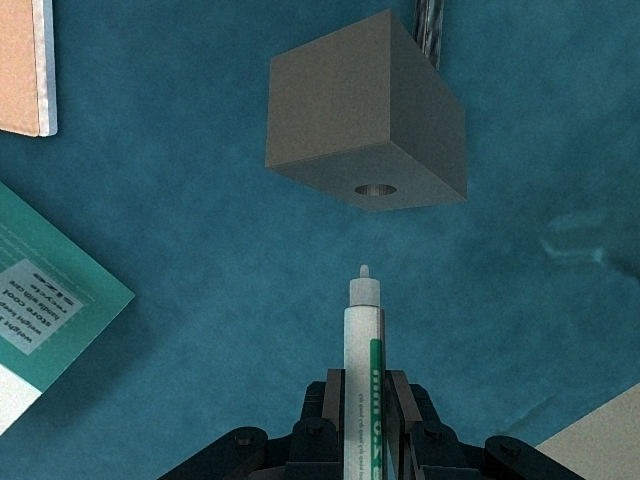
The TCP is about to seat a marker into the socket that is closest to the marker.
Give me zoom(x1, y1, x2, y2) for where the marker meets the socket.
zoom(160, 120, 500, 460)
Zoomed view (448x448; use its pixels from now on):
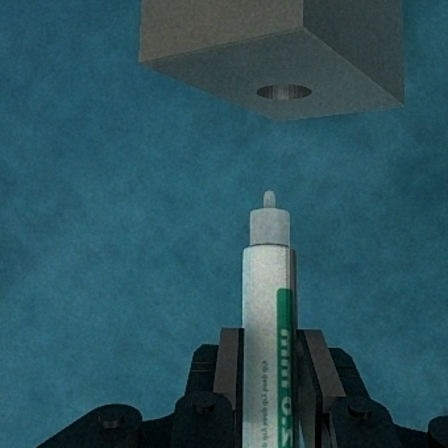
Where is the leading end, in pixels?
(269, 190)
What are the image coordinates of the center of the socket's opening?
(284, 92)
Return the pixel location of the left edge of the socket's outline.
(256, 92)
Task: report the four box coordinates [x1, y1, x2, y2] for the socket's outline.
[256, 84, 312, 99]
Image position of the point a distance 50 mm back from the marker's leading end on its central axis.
(270, 357)
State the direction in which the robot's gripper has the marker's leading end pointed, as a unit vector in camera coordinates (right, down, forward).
[0.03, -0.94, 0.35]
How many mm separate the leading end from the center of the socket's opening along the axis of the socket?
30.3 mm
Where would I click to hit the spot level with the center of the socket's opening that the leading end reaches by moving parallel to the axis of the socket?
(270, 98)
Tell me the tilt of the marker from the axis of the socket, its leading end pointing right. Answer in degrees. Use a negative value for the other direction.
-1
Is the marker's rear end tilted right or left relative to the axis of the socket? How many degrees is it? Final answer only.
right, 1°
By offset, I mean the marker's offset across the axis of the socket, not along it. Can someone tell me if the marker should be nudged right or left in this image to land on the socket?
It should be nudged right.
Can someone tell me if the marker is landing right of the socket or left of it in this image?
It's landing left of it.
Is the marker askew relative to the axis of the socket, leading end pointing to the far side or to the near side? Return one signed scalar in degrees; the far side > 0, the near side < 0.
12
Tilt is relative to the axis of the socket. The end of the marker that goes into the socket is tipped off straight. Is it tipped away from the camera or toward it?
away
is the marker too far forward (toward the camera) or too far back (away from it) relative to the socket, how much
too far back, 7.6 mm
